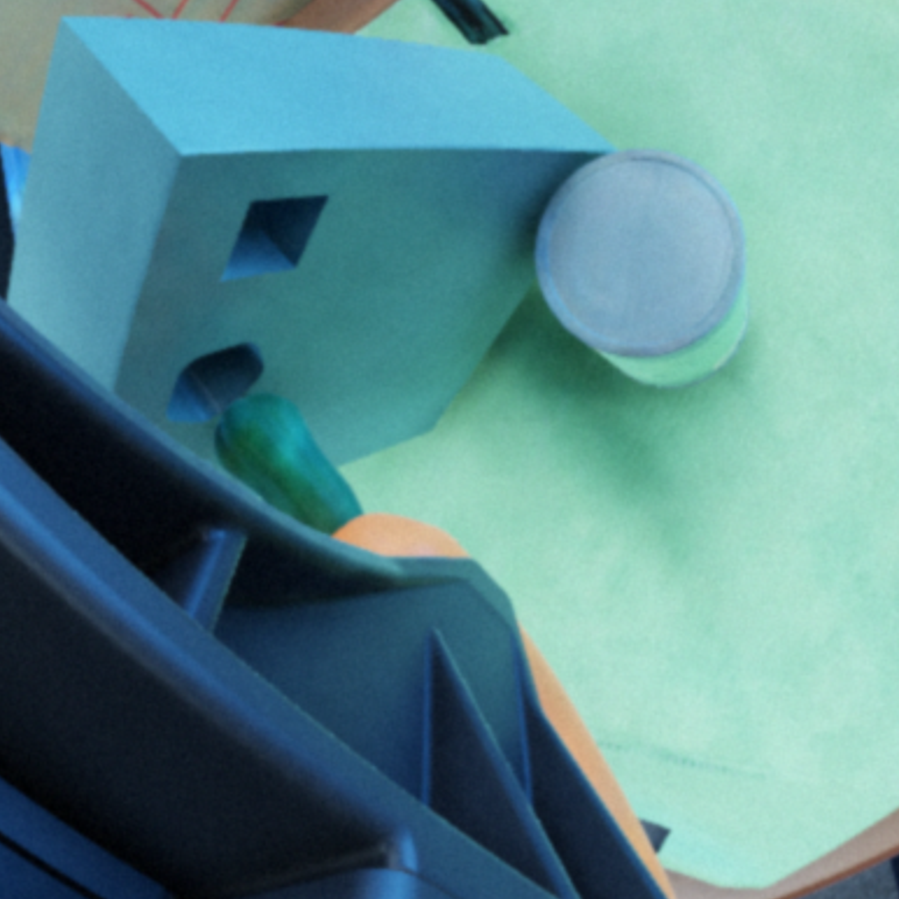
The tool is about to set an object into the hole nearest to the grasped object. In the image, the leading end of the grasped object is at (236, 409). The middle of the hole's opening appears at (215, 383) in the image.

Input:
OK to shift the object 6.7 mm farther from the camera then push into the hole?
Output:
Not yet. That move goes the wrong way. Swing the object's rear end 3° left and 6° closer to the camera, pivoting on its leading end. Shift the object 6.7 mm closer to the camera. Then slide it straight in.
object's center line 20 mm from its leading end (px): (303, 491)
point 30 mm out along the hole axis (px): (310, 513)
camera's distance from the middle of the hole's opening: 14.4 cm
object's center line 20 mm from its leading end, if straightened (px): (297, 491)
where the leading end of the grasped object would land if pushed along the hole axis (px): (227, 397)
